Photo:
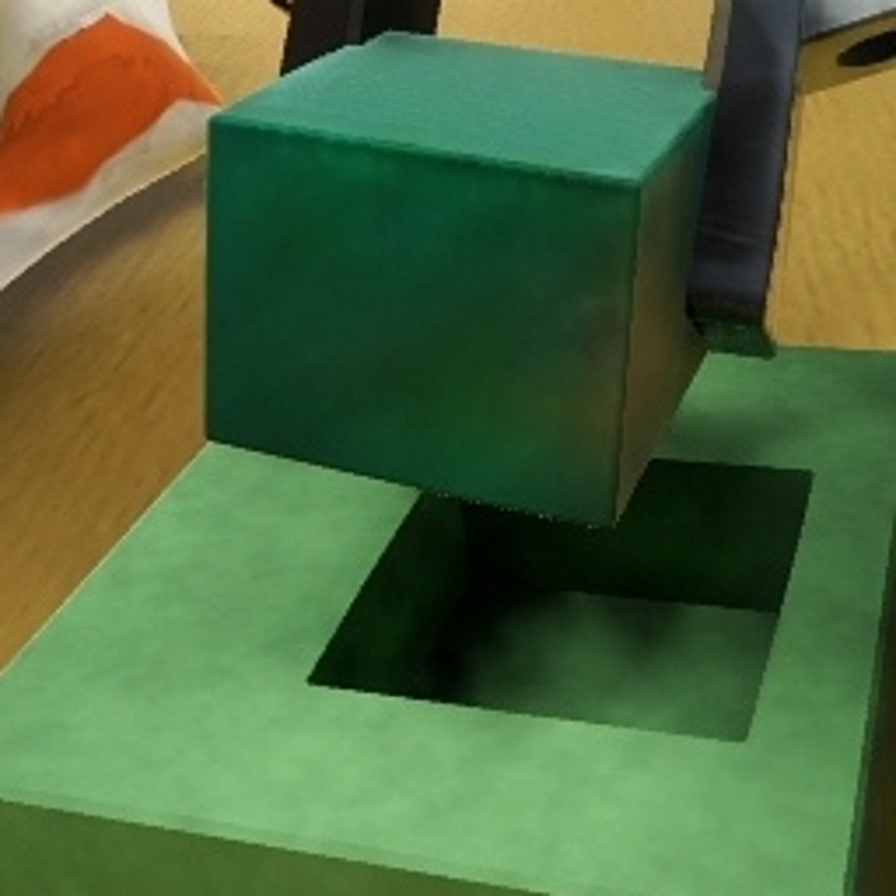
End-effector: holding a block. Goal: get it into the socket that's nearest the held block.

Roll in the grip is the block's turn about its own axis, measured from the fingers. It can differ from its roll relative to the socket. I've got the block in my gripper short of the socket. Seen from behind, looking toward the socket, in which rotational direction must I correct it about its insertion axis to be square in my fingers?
Counter-clockwise
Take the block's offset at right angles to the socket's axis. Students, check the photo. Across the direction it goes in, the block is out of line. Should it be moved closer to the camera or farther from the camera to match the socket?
Farther
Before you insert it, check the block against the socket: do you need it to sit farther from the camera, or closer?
Farther
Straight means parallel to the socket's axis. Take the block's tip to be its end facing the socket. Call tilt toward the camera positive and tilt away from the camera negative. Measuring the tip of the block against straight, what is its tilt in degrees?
+3°
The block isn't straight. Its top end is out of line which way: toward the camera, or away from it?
away
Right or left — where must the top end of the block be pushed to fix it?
It must be pushed to the left.
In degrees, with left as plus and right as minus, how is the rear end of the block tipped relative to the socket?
-9°
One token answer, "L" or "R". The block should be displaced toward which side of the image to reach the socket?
R
